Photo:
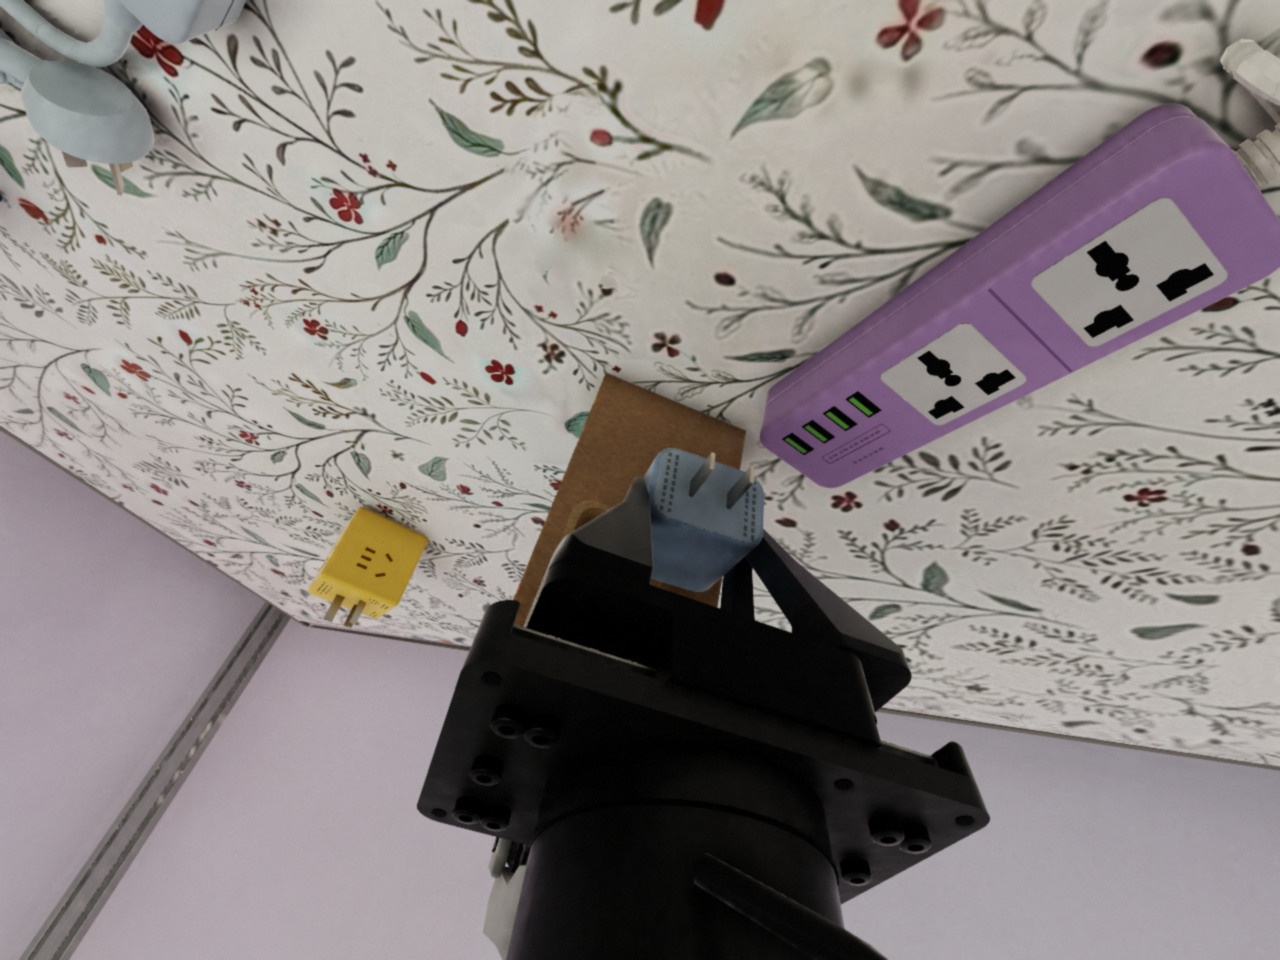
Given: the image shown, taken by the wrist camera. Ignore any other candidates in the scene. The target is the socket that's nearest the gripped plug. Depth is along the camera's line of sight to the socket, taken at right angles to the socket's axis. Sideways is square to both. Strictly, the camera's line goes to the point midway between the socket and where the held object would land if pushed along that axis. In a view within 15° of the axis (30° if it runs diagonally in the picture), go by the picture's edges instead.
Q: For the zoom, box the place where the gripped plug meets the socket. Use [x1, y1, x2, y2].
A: [480, 390, 750, 660]
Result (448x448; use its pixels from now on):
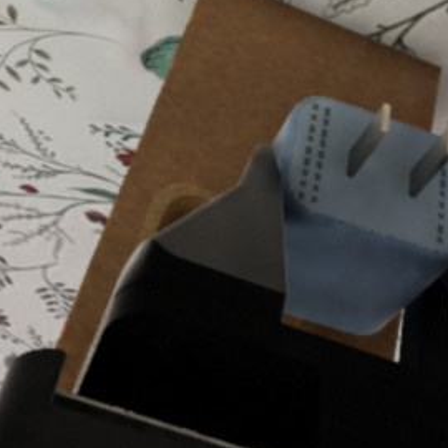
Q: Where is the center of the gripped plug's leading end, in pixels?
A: [309, 262]
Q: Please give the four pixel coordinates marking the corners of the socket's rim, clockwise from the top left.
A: [172, 186], [319, 242], [294, 350], [134, 291]
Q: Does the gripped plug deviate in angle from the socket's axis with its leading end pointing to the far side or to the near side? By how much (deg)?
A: near side, 1 degree
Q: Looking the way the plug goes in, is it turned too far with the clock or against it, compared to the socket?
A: Against it
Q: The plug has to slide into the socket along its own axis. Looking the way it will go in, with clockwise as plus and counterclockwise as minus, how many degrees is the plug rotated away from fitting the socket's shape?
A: -5°
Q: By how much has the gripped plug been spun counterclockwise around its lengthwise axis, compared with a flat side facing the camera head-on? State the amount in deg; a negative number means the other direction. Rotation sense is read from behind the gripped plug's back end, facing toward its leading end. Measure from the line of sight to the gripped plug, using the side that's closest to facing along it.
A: 27
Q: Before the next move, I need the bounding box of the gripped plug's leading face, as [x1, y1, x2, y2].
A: [216, 183, 393, 345]
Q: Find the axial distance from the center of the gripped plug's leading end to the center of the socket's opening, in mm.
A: 18.5 mm
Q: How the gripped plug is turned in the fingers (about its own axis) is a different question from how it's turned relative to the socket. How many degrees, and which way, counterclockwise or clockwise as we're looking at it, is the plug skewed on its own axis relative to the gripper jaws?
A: 2 degrees counterclockwise
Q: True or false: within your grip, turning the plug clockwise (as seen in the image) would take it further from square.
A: False
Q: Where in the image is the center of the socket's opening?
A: [231, 265]
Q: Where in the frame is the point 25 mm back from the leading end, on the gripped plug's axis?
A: [353, 209]
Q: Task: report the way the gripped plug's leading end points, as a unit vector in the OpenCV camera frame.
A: [-0.31, 0.53, 0.79]
